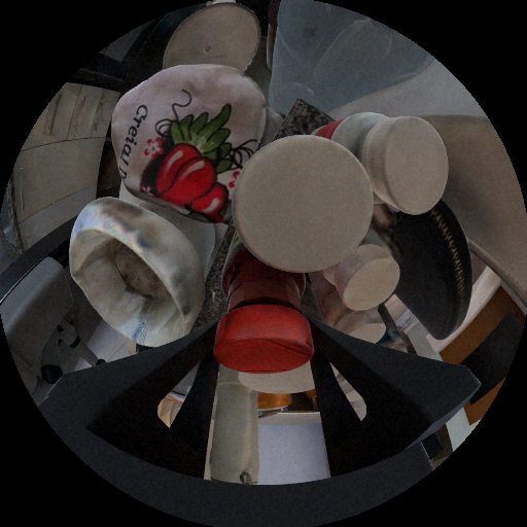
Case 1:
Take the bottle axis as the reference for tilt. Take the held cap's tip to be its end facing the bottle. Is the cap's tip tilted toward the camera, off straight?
Yes.

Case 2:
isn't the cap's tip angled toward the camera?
yes
